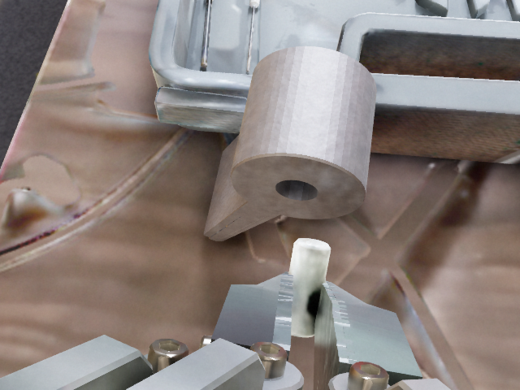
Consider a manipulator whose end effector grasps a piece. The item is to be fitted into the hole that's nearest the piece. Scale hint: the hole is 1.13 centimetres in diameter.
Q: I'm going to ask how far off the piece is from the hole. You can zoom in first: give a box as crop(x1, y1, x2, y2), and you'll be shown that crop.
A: crop(220, 120, 470, 370)
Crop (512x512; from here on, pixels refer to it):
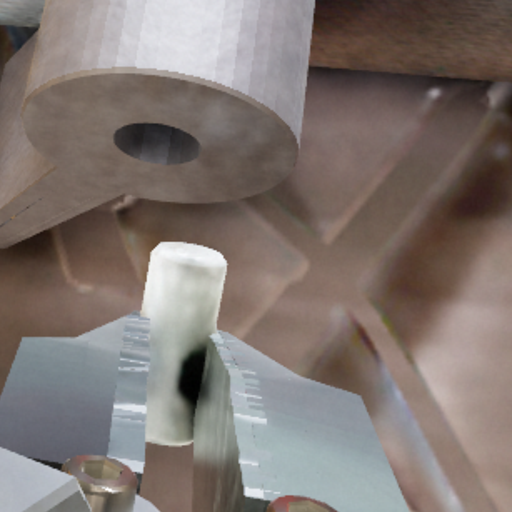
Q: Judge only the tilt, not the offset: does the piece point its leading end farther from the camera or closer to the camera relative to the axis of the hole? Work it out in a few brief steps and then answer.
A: If it were straight, the piece would be seen about 68° from end-on
It's seen about 102° from end-on
Its rear end leans 102 - 68 = 34° farther from the camera, so its leading end points closer to the camera
Answer: closer
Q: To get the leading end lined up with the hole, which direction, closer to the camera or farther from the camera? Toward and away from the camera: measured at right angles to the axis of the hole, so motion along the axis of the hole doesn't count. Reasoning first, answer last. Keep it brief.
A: Leading end at (190, 250), hole at (157, 144)
Gap along the axis ≈ 16.3 mm
Pushed straight in, it lands at (208, 128)
Its miss has a component of 23.2 px closer to the camera
Scale that way ≈ 3.64 px/mm
Offset = 23.2 / 3.64 = 6.4 mm
Answer: farther
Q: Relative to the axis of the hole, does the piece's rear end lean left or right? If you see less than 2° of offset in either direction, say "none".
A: none
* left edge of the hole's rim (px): (112, 137)
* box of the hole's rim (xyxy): [113, 122, 201, 164]
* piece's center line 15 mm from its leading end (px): (168, 372)
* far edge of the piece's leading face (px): (191, 242)
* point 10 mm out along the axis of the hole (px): (145, 215)
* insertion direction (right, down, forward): [0.17, -0.89, 0.43]
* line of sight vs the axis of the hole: 63°
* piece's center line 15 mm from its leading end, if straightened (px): (173, 373)
